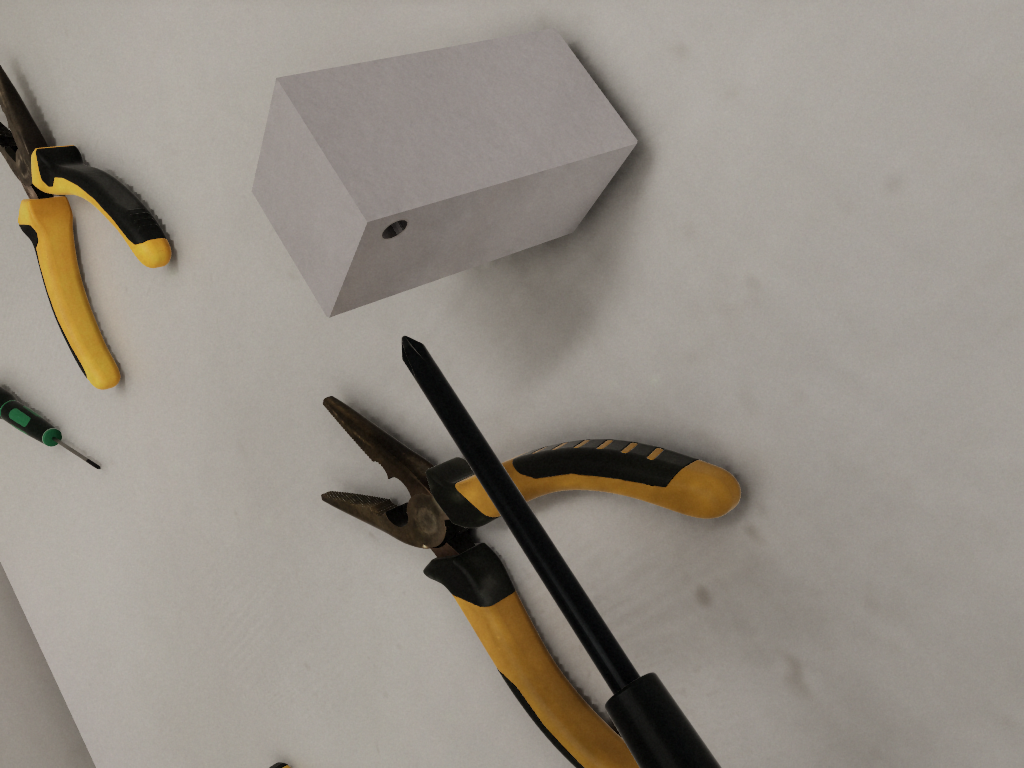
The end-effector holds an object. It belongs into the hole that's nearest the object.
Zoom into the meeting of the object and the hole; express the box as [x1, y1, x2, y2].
[140, 130, 500, 490]
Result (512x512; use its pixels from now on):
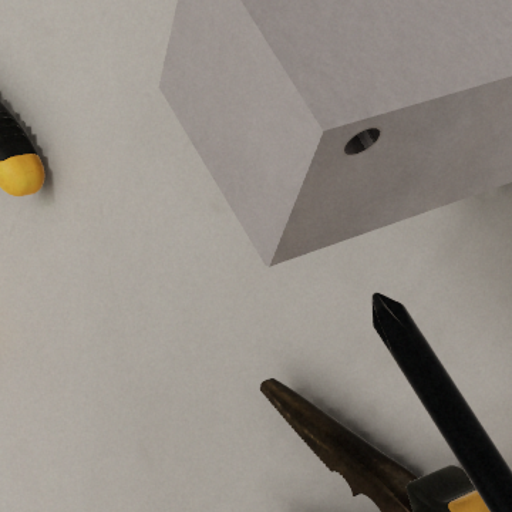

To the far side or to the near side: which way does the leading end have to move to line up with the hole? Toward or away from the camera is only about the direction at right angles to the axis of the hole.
far side

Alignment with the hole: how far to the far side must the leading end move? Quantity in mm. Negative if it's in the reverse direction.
3.0

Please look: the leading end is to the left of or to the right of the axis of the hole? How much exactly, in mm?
9.0 mm left

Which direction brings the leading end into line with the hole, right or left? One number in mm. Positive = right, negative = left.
9.0

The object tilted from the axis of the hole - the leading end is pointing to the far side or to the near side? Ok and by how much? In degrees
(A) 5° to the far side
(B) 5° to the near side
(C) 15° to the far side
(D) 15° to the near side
C
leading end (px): [375, 294]
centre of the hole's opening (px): [362, 141]
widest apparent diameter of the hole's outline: 41 px
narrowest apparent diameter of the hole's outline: 18 px
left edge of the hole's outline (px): [344, 152]
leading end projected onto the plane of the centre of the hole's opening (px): [297, 169]
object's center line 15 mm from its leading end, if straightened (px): [436, 394]
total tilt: 15°
